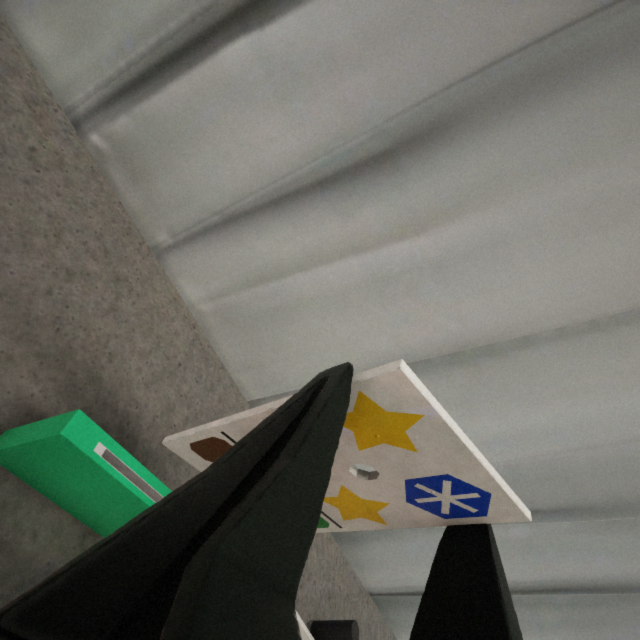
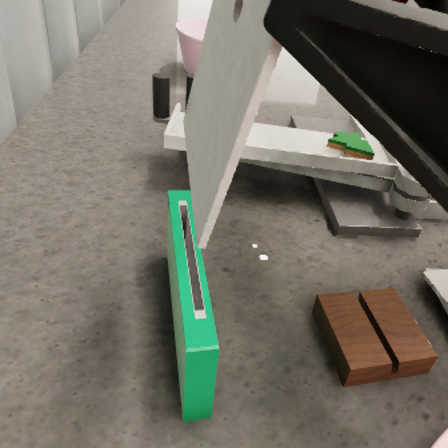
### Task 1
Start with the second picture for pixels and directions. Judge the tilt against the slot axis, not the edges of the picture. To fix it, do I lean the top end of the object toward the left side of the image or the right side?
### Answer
Left side
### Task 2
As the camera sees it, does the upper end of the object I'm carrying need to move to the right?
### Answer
No
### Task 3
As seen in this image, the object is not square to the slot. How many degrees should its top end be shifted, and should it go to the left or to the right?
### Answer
10 degrees, to the left
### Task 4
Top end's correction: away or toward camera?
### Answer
away
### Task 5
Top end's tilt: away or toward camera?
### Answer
toward
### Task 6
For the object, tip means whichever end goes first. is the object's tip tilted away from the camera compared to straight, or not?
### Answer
yes
